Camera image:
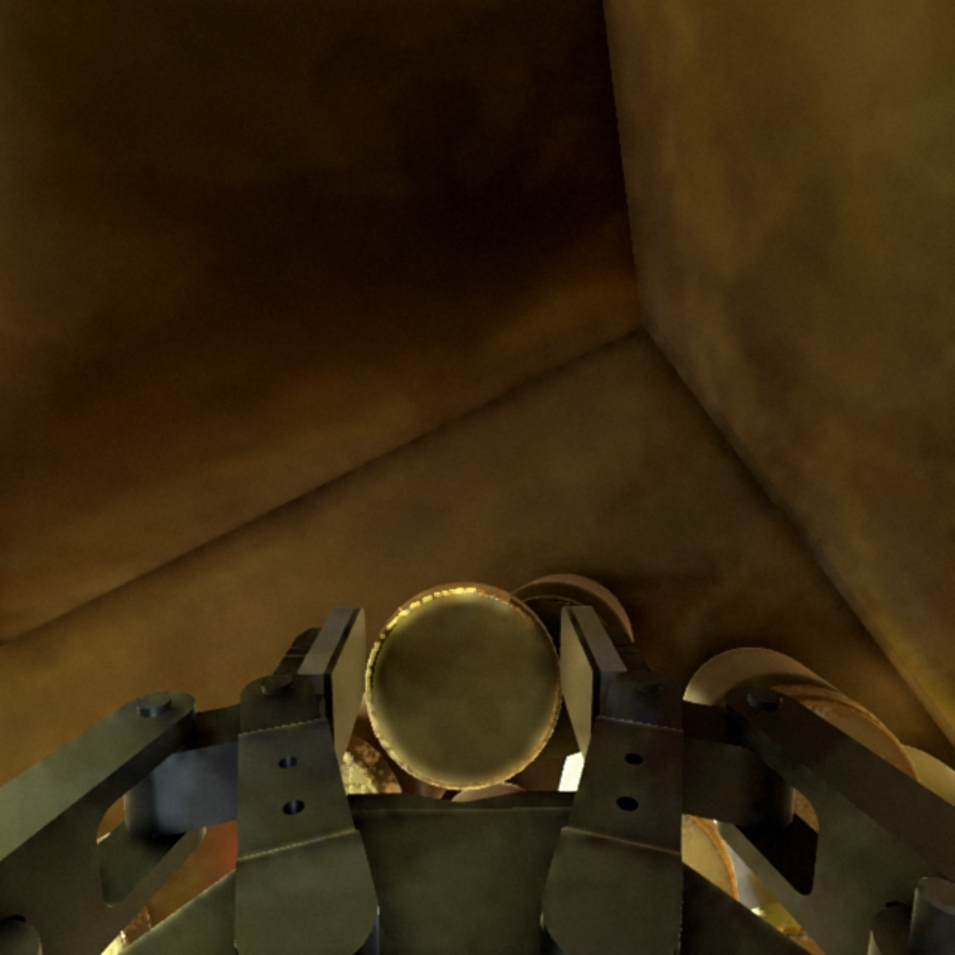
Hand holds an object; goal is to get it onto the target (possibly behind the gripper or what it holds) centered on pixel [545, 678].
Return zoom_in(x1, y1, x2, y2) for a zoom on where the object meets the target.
zoom_in(270, 500, 710, 940)
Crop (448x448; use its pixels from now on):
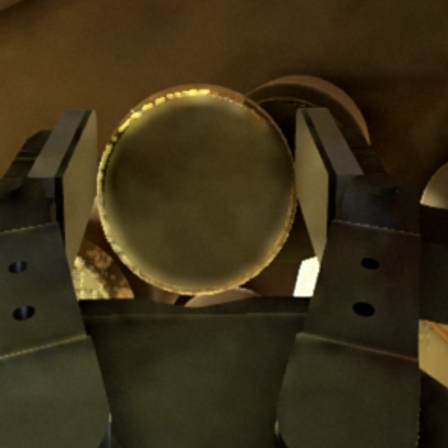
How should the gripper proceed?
Swing the object's back end 13° left and 3° down in the image, pivoting on its leading end. Move the object 20 mm right and 2 mm down in the image. Then push it straight on.
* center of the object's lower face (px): (197, 182)
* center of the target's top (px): (279, 182)
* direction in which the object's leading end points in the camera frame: [-0.01, 0.16, 0.99]
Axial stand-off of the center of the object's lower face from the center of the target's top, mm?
Can't tell exactly when looking along the axis: about 0 to 17 mm. A side view would settle it.
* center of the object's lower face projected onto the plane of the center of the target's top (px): (209, 171)
